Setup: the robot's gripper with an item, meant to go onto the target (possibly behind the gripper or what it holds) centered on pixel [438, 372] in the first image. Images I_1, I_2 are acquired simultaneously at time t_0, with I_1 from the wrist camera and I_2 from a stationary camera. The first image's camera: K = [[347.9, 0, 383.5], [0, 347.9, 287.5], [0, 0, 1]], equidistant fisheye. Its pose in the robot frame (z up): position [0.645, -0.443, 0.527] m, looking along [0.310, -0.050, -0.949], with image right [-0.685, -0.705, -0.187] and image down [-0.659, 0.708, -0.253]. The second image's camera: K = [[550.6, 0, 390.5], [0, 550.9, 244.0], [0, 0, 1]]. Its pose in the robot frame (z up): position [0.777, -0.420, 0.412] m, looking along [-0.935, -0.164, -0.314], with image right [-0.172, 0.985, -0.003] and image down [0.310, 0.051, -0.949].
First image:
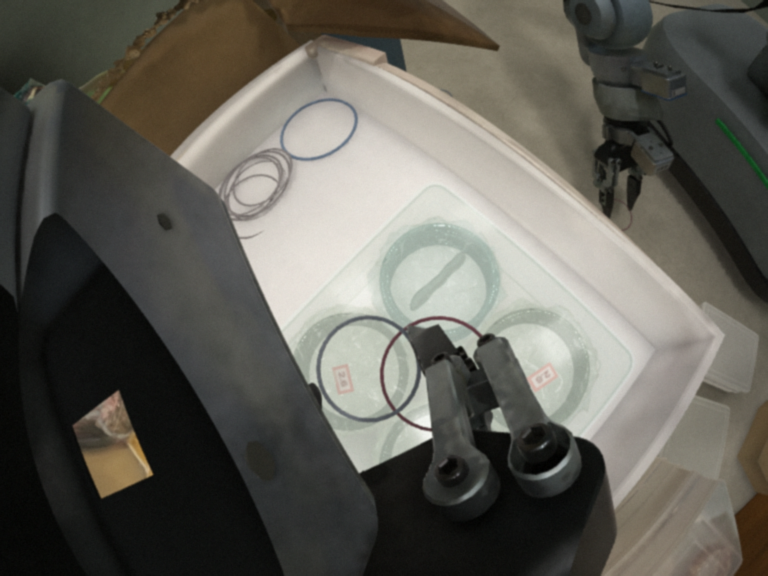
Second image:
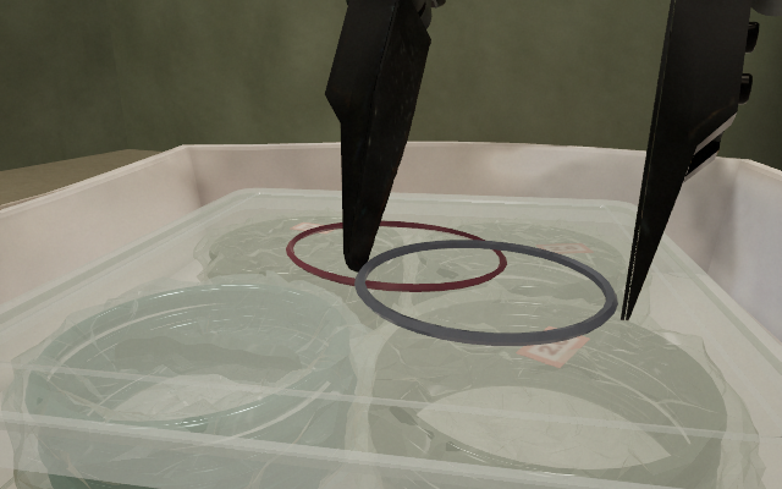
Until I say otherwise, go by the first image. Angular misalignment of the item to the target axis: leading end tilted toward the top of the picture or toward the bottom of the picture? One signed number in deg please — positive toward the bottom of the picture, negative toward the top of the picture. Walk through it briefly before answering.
Leading end at (367,368)
10 mm back along its center line: (362,368)
If it were straight, that would be at (362,368)
The difference has a component of 0.3 px toward the bottom of the picture
At about 2.29 px/mm, that's 0.3 / 2.29 = 0.1 mm
Its rear end leans asin(0.1 / 10) = 1° that way, so its leading end points toward the top of the picture
Answer: -1
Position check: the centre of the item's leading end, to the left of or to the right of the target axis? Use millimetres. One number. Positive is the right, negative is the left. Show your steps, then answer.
Leading end at (367,368), target at (438,372)
Gap along the axis ≈ 3.4 mm
Pushed straight on, it lands at (369,369)
Its miss has a component of 70.0 px to the left
Scale that way ≈ 2.15 px/mm
Offset = 70.0 / 2.15 = 32.6 mm
Answer: -32.6
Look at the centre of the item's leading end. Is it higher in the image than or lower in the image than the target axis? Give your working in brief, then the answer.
Leading end at (367,368), target at (438,372)
Gap along the axis ≈ 3.4 mm
Pushed straight on, it lands at (369,369)
Its miss has a component of 4.6 px toward the top of the picture
Scale that way ≈ 2.14 px/mm
Offset = 4.6 / 2.14 = 2.1 mm
Answer: Higher
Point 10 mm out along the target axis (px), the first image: (438,372)
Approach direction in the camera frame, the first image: [0.19, 0.25, 0.95]
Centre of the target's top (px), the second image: (392,256)
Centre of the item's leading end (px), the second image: (481,286)
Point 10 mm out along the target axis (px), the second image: (392,217)
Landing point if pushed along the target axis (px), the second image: (480,302)
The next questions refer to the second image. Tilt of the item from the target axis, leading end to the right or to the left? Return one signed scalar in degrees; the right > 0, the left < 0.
-1
